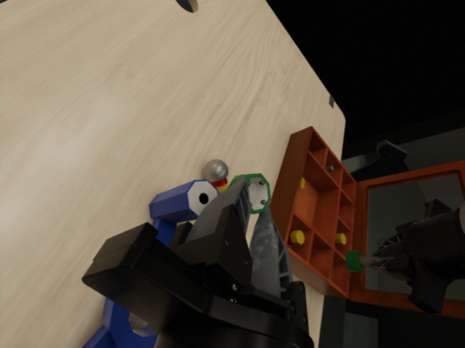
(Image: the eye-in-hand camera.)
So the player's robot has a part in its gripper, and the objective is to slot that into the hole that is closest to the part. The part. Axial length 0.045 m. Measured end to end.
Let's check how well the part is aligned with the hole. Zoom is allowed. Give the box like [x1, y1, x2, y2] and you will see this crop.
[150, 140, 250, 240]
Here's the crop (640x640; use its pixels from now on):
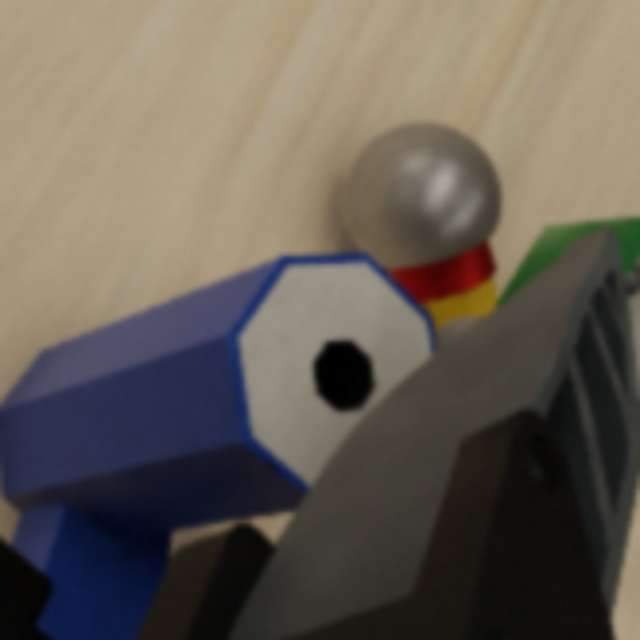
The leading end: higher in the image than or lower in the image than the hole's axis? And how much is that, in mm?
higher, 0.5 mm
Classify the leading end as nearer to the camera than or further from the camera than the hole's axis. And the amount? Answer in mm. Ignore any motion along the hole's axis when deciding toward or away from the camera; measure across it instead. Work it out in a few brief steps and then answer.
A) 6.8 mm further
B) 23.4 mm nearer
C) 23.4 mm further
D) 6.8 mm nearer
Leading end at x=448, y=343, hole at x=344, y=375
Gap along the axis ≈ 16.6 mm
Pushed straight in, it lands at x=380, y=362
Its miss has a component of 37.8 px further from the camera
Scale that way ≈ 5.59 px/mm
Offset = 37.8 / 5.59 = 6.8 mm
Final answer: A
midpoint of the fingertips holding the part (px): x=622, y=335
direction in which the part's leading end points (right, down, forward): [-0.67, 0.07, 0.74]
